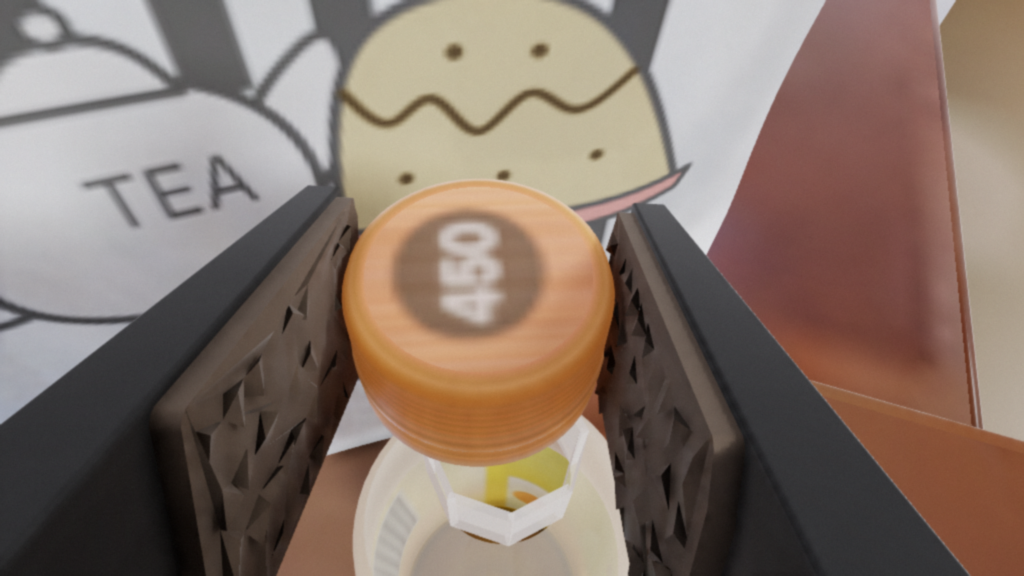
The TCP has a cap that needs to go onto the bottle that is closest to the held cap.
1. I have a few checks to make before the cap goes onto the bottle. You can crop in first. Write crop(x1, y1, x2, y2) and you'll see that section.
crop(240, 96, 720, 576)
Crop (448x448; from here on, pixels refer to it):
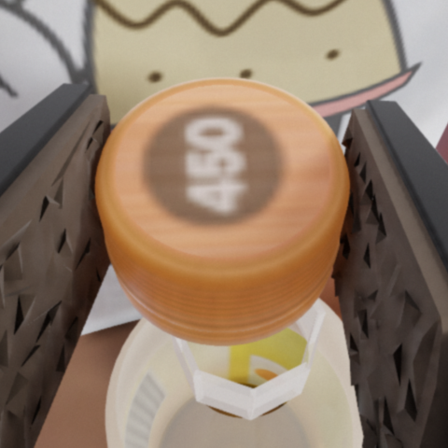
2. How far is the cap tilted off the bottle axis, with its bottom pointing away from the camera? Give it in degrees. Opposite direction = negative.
-1
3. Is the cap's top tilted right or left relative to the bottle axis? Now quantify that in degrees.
0°
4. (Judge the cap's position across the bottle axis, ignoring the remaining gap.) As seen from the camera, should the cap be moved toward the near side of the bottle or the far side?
near
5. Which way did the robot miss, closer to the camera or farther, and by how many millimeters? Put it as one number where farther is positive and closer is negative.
+3.8 mm
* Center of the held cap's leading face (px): [224, 239]
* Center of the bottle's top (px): [247, 316]
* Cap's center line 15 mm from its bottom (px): [223, 180]
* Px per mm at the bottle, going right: 5.9
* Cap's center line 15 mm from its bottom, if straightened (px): [224, 182]
